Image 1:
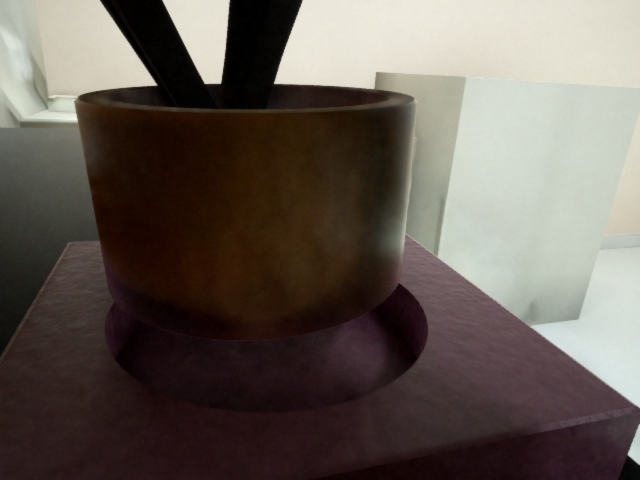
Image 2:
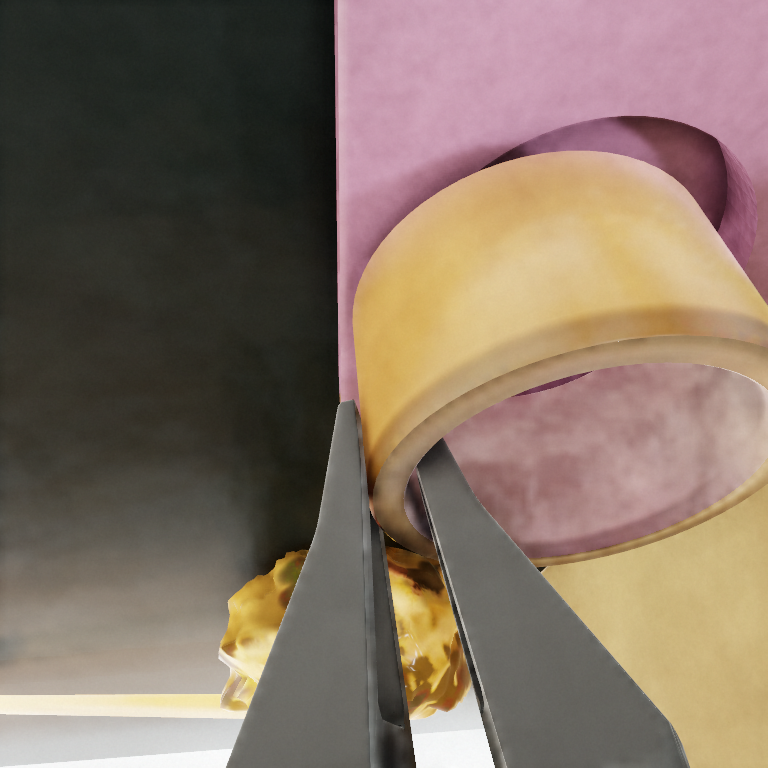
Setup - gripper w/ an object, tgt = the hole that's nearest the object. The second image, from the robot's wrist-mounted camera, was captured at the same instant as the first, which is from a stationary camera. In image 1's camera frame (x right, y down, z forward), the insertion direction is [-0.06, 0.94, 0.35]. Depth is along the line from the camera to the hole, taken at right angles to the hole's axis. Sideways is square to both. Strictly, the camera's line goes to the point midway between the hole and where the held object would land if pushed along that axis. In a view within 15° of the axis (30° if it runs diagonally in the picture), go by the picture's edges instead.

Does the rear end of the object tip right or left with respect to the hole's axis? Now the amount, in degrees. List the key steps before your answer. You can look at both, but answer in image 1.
Leading end at x=260, y=260
30 mm back along its center line: x=256, y=161
If it were straight, that would be at x=261, y=160
The difference has a component of 5.2 px left
At about 3.67 px/mm, that's 5.2 / 3.67 = 1.4 mm
Its rear end leans asin(1.4 / 30) = 3° that way, so its leading end points right
Answer: left, 3°
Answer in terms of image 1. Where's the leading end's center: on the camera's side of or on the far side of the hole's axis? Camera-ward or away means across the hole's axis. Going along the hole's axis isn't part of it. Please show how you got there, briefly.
Image 1: leading end at x=260, y=260, hole at x=272, y=304
Image 2: leading end at x=525, y=308, hole at x=575, y=284
Let g be the gap along the axis, d the offset away from image 1's camera, and s the offset to the right in image 1
s ≈ -3.8 mm
In image 1 it looks 13.0 mm out along the axis: 0.88 g + 0.48 d + 0.01 s = 13.0
In image 2 it looks 0.4 mm out along the axis: 0.7 g - 0.49 d - 0.52 s = 0.4
Solving: g = 7.3 mm, d = 13.7 mm
Answer: far side
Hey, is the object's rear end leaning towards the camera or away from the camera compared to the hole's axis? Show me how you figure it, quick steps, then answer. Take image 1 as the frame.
If it were straight, the object would be seen about 67° from end-on
It's seen about 65° from end-on
Its rear end leans 67 - 65 = 2° towards the camera, so its leading end points away from the camera
Answer: towards
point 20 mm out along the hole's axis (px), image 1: x=274, y=236
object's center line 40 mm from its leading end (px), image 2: x=573, y=448
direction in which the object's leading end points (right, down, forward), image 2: [-0.09, -0.78, 0.62]
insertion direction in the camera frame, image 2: [-0.08, -0.74, 0.66]
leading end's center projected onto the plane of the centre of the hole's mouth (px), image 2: x=519, y=289
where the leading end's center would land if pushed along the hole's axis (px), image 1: x=260, y=282
